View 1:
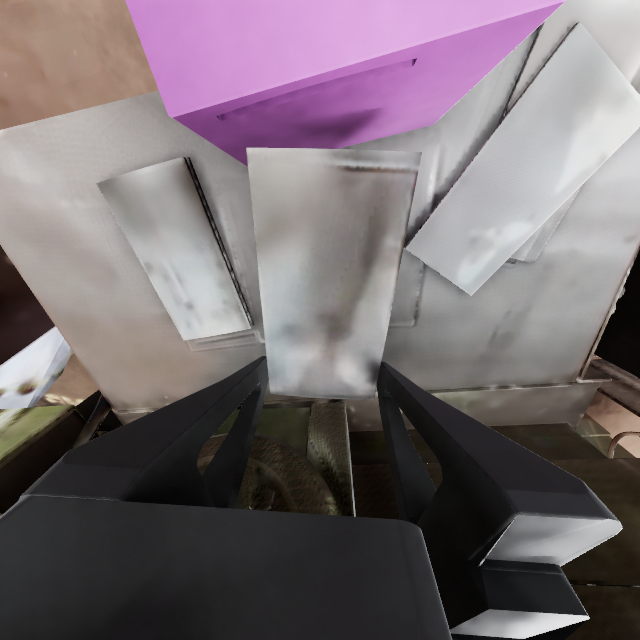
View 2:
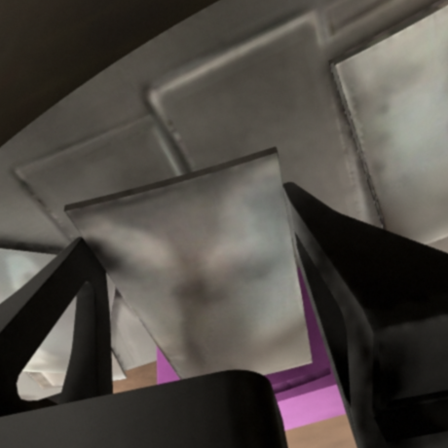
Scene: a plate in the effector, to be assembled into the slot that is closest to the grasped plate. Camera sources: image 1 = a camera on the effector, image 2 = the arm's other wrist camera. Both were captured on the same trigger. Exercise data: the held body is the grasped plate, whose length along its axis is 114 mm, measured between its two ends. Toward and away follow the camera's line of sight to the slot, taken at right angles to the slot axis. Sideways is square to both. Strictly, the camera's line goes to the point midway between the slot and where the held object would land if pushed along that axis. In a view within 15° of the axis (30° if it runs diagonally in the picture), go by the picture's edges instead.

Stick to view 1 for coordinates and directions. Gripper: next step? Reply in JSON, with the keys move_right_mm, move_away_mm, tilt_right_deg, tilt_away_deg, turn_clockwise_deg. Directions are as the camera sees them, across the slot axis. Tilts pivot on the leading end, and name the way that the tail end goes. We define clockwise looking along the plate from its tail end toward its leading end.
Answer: {"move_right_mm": -4.2, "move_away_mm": -4.0, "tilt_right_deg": 13, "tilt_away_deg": 0, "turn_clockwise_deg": 0}
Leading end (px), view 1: (333, 150)
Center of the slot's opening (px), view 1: (311, 90)
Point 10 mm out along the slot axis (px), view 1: (317, 132)
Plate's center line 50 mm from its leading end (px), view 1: (326, 289)
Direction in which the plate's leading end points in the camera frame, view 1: [0.03, -0.90, -0.44]
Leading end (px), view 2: (247, 374)
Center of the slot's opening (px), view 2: (269, 390)
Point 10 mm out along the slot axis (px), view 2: (261, 383)
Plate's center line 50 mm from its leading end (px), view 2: (222, 314)
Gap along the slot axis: 14.8 mm
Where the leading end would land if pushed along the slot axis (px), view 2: (259, 386)
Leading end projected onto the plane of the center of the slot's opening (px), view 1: (325, 93)
